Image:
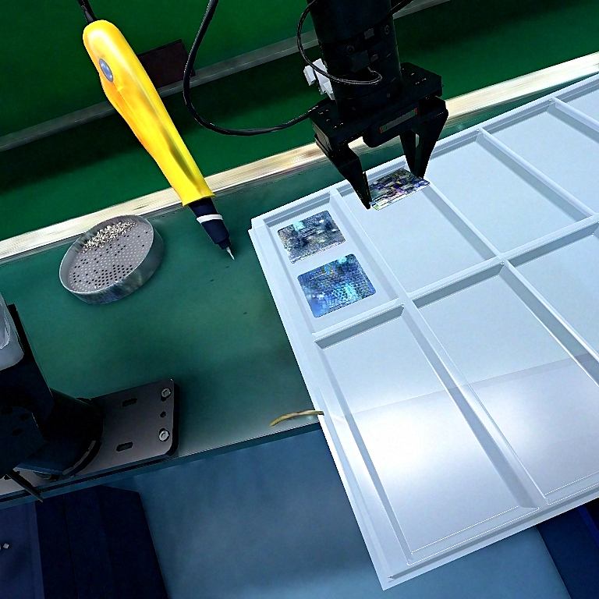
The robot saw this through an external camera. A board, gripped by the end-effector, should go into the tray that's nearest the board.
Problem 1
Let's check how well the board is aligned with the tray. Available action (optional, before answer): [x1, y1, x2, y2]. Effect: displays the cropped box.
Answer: [210, 60, 520, 370]
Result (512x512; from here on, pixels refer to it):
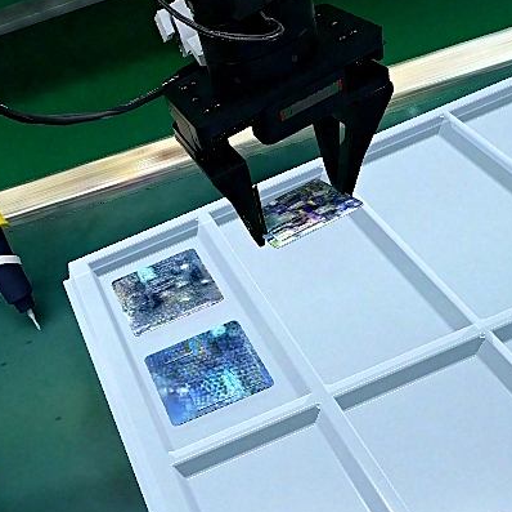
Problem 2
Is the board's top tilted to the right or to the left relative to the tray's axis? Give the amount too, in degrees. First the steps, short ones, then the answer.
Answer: Bottom at (298, 212)
10 mm back along its center line: (294, 197)
If it were straight, that would be at (298, 199)
The difference has a component of 3.9 px to the left
At about 1.65 px/mm, that's 3.9 / 1.65 = 2.4 mm
Its top leans asin(2.4 / 10) = 14° that way, so its bottom points to the right
=> 14° left
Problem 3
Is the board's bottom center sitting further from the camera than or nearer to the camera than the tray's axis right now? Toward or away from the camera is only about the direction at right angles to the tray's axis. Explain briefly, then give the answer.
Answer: Bottom at (298, 212), tray at (323, 260)
Gap along the axis ≈ 20.7 mm
Pushed straight in, it lands at (298, 236)
Its miss has a component of 25.1 px further from the camera
Scale that way ≈ 1.09 px/mm
Offset = 25.1 / 1.09 = 23.0 mm
=> further
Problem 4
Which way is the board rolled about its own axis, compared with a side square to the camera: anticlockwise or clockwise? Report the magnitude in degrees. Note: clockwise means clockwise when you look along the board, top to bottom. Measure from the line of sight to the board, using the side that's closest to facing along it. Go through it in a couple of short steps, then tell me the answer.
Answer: Across its bottom, its midline runs from (257, 232) to (339, 191)
Square to the camera, that would run from (254, 227) to (344, 195)
So it's rolled about 18° anticlockwise
=> 18° anticlockwise
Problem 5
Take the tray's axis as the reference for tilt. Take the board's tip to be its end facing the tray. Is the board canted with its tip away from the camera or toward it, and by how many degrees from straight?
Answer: Tip toward the camera, 15°
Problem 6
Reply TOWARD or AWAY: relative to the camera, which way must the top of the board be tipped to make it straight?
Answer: TOWARD
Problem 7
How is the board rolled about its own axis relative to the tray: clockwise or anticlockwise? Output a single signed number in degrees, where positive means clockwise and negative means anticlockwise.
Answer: 1
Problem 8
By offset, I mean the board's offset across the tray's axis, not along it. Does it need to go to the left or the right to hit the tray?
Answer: right
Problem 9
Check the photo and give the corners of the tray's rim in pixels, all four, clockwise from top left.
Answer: (207, 212), (322, 163), (475, 323), (325, 387)
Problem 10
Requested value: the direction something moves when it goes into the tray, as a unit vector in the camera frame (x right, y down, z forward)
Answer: [0.22, 0.54, 0.81]
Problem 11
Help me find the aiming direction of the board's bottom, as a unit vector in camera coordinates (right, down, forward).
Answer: [0.40, 0.72, 0.56]
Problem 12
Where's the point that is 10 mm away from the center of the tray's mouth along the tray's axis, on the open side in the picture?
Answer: (324, 248)
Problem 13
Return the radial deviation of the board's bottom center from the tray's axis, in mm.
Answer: 28.1
